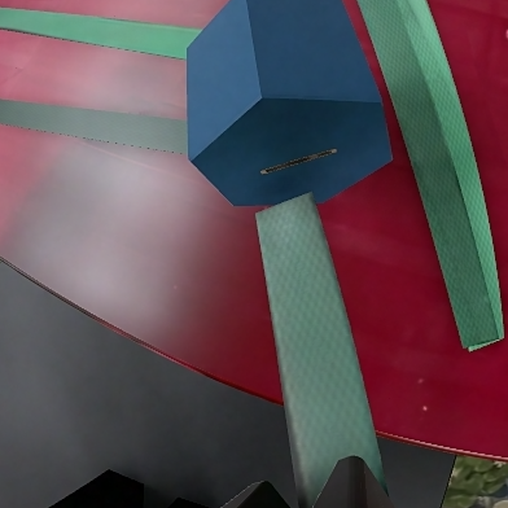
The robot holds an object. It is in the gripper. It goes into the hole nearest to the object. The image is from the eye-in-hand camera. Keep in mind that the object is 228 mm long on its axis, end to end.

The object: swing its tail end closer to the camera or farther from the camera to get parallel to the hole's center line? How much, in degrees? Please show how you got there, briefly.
If it were straight, the object would be seen about 63° from end-on
It's seen about 48° from end-on
Its tail end leans 63 - 48 = 15° closer to the camera, so its leading end points farther from the camera
Final answer: 15° farther

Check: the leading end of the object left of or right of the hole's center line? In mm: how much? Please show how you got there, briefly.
Leading end at (283, 201), hole at (298, 161)
Gap along the axis ≈ 5.8 mm
Pushed straight in, it lands at (280, 182)
Its miss has a component of 21.2 px left
Scale that way ≈ 3.88 px/mm
Offset = 21.2 / 3.88 = 5.5 mm
Final answer: 5.5 mm left

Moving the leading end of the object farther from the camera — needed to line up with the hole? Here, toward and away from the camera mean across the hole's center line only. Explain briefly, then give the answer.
Leading end at (283, 201), hole at (298, 161)
Gap along the axis ≈ 5.8 mm
Pushed straight in, it lands at (280, 182)
Its miss has a component of 17.7 px farther from the camera
Scale that way ≈ 1.99 px/mm
Offset = 17.7 / 1.99 = 8.9 mm
Final answer: no

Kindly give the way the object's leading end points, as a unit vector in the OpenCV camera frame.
[-0.12, -0.65, 0.75]

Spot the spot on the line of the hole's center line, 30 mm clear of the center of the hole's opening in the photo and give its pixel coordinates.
(320, 275)

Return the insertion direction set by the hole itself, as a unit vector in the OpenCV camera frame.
[-0.15, -0.82, 0.56]

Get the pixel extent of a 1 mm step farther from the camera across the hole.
2.1

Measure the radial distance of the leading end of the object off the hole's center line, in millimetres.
10.4
